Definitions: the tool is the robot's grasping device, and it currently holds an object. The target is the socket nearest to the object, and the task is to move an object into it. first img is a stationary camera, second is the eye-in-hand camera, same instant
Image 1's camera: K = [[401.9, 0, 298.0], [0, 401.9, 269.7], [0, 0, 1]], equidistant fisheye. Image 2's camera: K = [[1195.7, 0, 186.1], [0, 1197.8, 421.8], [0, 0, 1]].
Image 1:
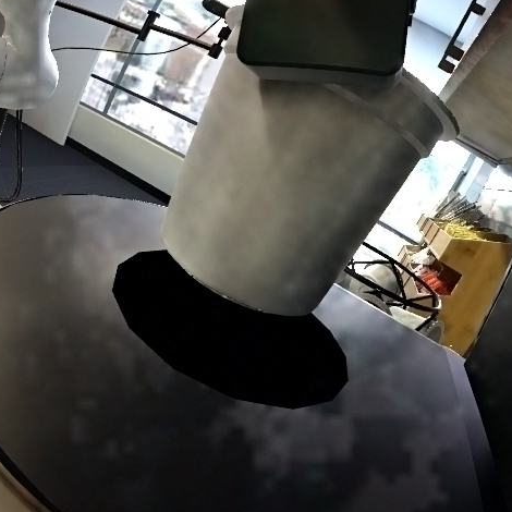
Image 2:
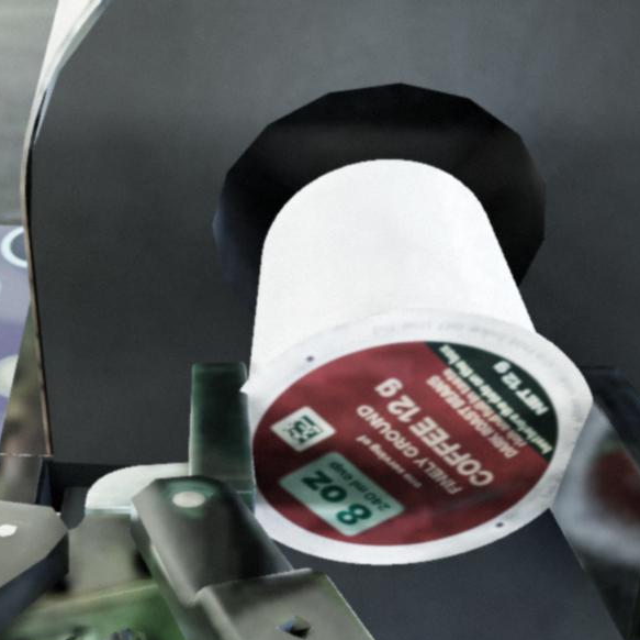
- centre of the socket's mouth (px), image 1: [236, 315]
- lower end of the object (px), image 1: [236, 270]
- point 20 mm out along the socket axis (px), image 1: [276, 236]
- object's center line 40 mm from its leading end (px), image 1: [329, 96]
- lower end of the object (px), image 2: [373, 247]
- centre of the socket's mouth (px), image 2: [377, 230]
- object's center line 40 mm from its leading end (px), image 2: [398, 426]
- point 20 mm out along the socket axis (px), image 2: [385, 307]
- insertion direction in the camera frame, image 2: [0.05, -0.72, 0.69]
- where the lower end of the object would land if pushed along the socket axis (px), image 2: [370, 211]
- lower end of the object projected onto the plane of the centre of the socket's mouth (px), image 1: [218, 308]
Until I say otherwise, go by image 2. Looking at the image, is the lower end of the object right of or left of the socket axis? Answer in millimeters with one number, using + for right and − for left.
-1
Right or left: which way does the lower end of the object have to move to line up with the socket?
right
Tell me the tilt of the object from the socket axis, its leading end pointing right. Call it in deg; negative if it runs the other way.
-1
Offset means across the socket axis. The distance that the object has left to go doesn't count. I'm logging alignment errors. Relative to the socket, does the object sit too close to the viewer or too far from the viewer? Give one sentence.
It sits too close to the viewer.
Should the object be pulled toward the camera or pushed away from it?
pushed
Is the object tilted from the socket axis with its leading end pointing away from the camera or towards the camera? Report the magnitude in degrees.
0°
